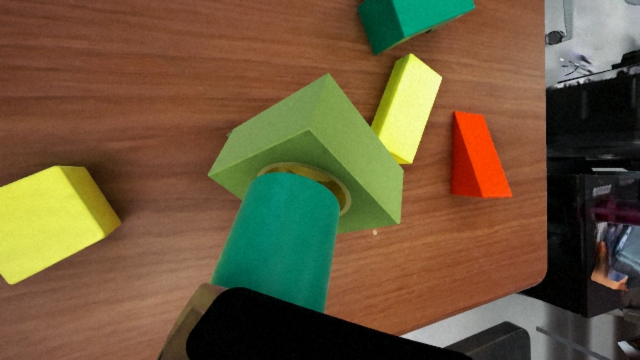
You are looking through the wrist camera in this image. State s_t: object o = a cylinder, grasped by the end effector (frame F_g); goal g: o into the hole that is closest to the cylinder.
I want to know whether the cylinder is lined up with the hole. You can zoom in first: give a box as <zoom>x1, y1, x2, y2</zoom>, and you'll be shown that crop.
<zoom>150, 70, 400, 320</zoom>
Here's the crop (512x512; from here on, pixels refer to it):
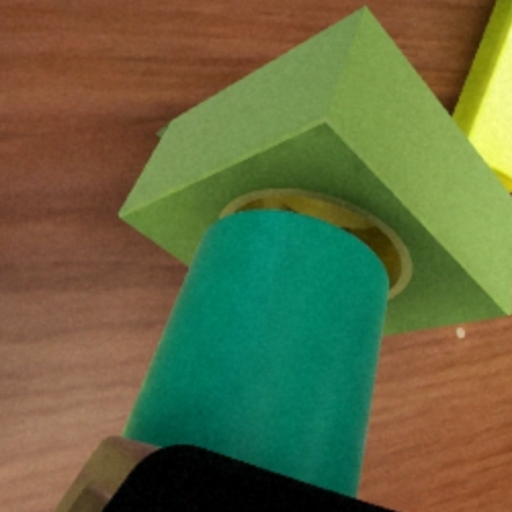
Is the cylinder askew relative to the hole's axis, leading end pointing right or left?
Left
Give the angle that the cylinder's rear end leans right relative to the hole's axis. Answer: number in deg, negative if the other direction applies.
+1.7
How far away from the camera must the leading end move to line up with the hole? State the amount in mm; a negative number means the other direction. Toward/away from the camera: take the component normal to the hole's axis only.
+7.0
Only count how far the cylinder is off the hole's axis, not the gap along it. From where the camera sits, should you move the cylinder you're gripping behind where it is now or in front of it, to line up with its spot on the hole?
Behind
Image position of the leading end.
[294, 268]
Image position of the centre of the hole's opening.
[313, 254]
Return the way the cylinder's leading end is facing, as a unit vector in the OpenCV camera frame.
[0.18, -0.78, 0.60]
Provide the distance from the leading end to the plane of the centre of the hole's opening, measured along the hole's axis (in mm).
7.8 mm
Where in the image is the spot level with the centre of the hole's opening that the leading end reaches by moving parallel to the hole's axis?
[307, 228]
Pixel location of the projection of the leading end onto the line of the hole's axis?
[301, 293]
